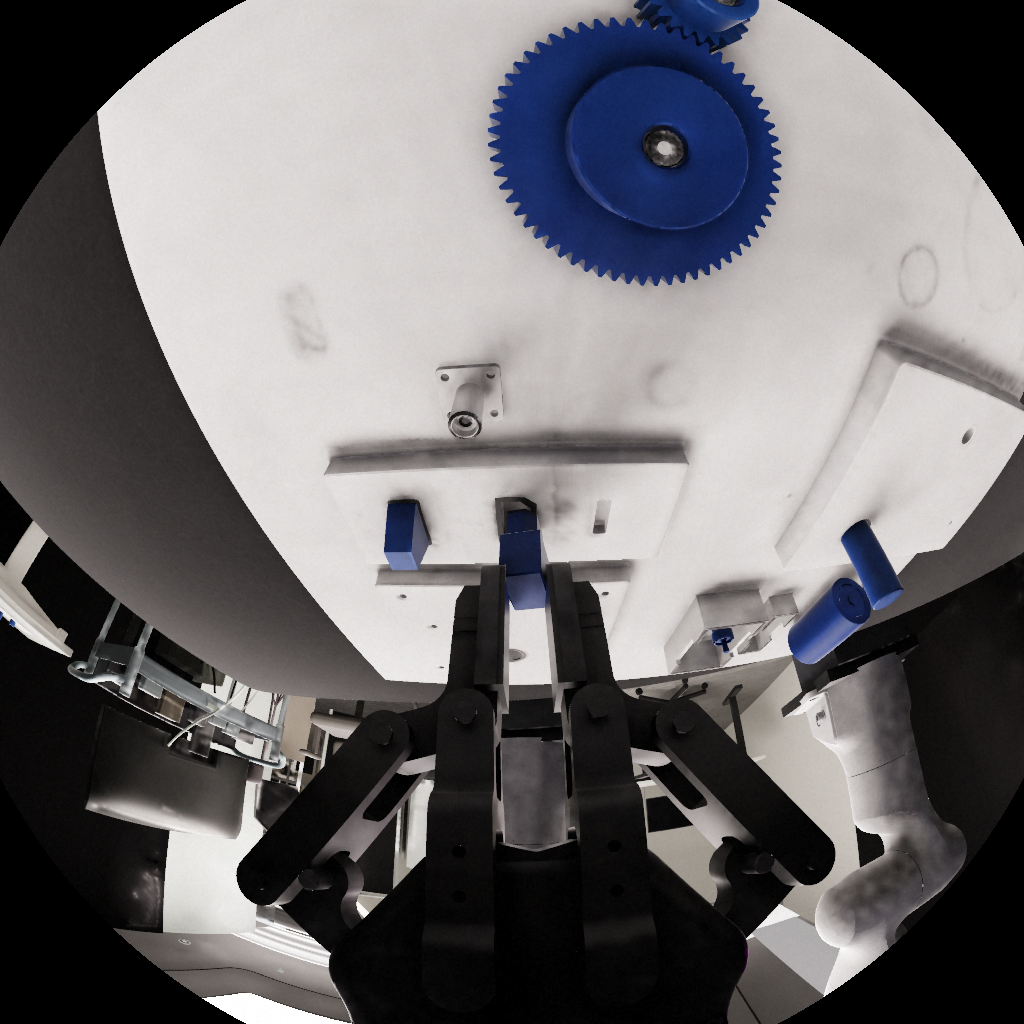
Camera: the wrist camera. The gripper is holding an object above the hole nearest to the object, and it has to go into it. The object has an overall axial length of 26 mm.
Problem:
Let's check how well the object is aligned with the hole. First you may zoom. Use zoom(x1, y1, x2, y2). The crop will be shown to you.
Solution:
zoom(450, 450, 610, 610)
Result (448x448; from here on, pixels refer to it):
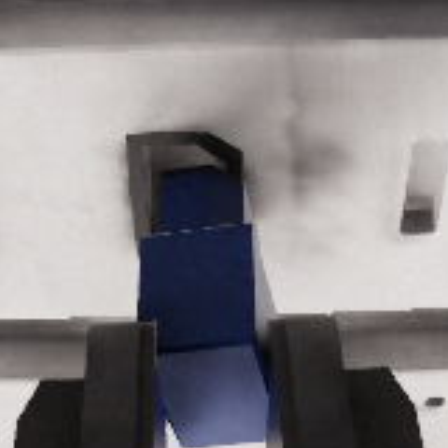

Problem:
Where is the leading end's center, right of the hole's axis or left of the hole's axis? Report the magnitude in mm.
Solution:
Right, 3.3 mm

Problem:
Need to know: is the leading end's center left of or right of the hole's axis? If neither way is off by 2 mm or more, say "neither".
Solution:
Right
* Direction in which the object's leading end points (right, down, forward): [0.02, -0.74, 0.67]
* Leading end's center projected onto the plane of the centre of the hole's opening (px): (214, 201)
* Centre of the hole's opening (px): (186, 198)
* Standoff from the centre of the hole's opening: 2.1 mm
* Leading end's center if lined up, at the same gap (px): (186, 211)
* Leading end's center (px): (214, 214)
